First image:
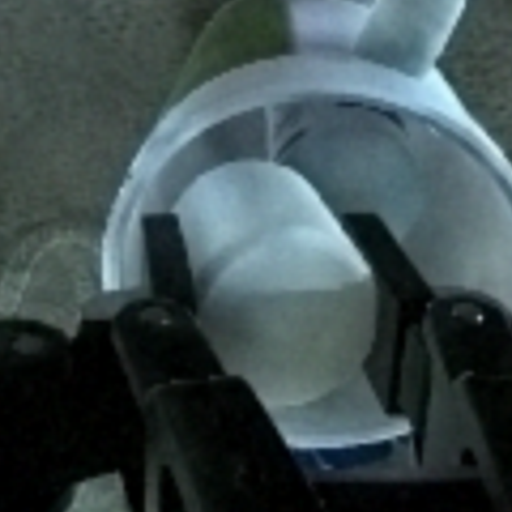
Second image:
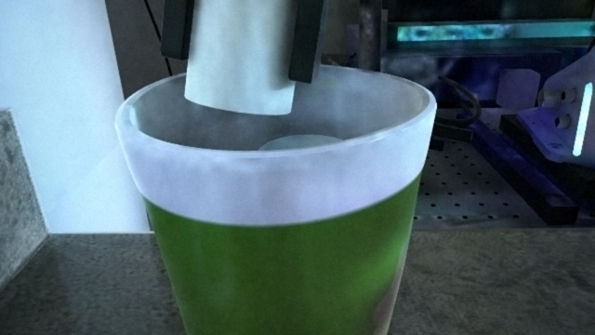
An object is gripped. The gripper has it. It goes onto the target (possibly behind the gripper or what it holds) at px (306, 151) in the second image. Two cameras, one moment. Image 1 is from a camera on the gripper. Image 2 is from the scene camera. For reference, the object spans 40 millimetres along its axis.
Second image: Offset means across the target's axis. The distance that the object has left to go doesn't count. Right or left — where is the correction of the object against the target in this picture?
Right
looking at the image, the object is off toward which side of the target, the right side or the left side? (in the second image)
the left side
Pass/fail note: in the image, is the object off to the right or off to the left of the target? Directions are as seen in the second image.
Off to the left
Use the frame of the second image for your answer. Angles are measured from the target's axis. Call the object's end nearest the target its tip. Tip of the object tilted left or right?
Left
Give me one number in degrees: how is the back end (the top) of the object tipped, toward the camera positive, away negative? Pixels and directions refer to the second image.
-9.1°
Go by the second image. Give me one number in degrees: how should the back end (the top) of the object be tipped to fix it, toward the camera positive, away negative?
+9.1°
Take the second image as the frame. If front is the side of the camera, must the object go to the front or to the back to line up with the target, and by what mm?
To the front, 3 mm.
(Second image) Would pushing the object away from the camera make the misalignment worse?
Yes
